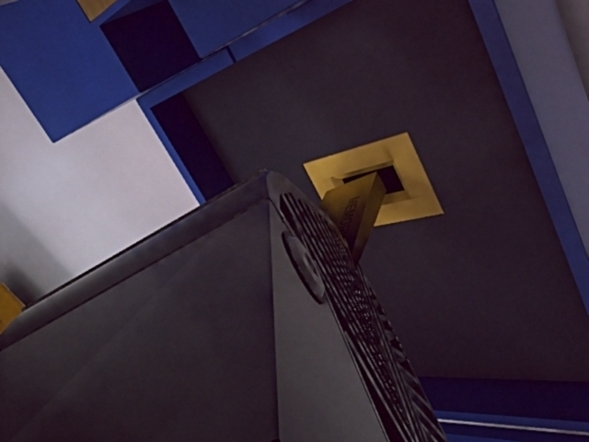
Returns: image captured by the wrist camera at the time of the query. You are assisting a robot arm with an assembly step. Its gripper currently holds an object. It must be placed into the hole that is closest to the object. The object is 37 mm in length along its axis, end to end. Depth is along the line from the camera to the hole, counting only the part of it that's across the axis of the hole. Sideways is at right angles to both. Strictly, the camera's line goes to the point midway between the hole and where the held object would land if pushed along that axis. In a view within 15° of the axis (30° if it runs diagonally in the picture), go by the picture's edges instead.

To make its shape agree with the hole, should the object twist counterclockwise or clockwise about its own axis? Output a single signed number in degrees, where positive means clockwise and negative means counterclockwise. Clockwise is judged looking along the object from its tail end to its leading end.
1
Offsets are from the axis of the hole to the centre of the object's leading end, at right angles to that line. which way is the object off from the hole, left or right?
left
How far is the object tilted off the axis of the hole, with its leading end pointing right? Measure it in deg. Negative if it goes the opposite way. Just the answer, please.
-9
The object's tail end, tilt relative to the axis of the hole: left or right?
right
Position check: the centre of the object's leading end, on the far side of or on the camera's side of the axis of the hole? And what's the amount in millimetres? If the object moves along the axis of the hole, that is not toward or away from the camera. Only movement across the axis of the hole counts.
0.1 mm to the camera's side
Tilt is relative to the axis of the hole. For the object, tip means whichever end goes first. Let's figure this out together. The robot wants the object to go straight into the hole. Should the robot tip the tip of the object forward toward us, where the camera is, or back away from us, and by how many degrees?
Forward toward us, 13 degrees.
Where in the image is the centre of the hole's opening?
(369, 187)
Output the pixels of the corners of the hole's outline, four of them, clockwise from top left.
(333, 179), (392, 163), (408, 197), (348, 209)
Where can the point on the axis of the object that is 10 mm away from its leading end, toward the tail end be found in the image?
(345, 215)
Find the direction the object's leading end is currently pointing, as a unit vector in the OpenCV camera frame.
[0.28, -0.49, 0.82]
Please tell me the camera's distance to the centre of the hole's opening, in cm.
11.3 cm
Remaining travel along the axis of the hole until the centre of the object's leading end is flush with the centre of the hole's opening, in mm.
3.4 mm
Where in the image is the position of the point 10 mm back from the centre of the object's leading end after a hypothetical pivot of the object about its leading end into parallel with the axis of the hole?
(332, 217)
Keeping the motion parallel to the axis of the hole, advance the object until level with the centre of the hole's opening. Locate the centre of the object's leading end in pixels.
(363, 182)
